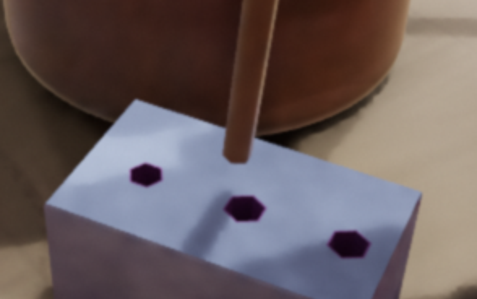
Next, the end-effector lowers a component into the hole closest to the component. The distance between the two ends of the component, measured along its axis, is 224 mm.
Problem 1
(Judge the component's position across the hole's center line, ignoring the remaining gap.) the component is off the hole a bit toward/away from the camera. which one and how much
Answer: away, 4.5 mm
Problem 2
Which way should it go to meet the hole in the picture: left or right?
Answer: Right
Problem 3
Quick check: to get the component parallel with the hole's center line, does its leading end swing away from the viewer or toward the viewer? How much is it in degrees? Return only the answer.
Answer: 3 deg away
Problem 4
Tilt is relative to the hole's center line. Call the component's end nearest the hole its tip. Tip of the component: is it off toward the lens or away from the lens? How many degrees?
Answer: Toward the lens, 3°
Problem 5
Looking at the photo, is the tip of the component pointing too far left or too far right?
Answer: It's pointing too far left.
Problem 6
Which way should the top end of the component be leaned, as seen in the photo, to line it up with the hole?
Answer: Left
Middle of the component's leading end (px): x=236, y=155
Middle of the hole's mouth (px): x=245, y=208
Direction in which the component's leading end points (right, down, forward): [-0.14, 0.76, 0.64]
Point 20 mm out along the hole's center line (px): x=251, y=113
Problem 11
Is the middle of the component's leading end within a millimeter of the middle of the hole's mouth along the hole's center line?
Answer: No
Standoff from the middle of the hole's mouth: 7.5 mm
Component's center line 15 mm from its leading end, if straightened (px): x=241, y=81
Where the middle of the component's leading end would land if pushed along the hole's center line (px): x=234, y=189
